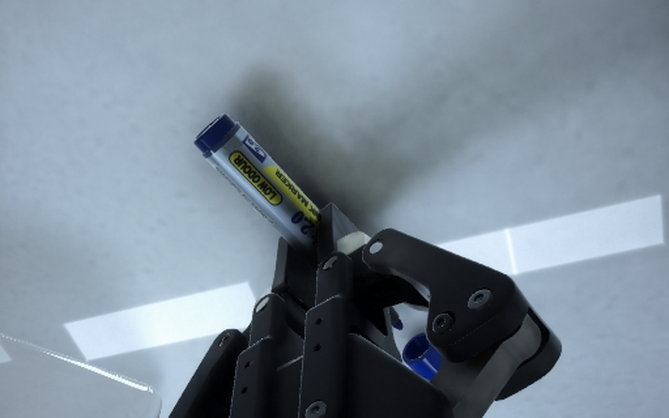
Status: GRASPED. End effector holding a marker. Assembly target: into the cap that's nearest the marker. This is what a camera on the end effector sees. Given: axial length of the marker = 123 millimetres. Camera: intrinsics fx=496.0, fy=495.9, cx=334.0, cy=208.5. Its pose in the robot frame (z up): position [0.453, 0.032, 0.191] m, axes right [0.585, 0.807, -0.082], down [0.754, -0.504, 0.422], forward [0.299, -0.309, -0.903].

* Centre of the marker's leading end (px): (402, 329)
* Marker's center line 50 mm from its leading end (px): (333, 257)
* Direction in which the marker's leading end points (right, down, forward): [0.63, 0.69, 0.36]
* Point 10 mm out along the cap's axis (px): (404, 333)
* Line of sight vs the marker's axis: 54°
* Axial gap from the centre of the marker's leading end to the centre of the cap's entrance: 11 mm
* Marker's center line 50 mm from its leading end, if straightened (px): (333, 252)
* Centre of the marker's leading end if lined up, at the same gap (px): (403, 331)
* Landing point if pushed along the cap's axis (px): (416, 344)

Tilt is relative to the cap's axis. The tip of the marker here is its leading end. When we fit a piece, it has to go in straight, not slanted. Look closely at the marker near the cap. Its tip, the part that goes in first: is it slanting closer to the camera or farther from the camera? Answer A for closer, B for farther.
B

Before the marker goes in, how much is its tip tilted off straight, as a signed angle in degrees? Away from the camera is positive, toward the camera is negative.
+4°

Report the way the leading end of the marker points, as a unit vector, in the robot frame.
[1.00, 0.05, -0.08]

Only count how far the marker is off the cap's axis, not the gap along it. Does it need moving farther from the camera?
No.

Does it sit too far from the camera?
Yes.

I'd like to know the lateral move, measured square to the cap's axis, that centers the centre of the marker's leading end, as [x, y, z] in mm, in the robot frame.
[0.0, 0.6, 2.3]
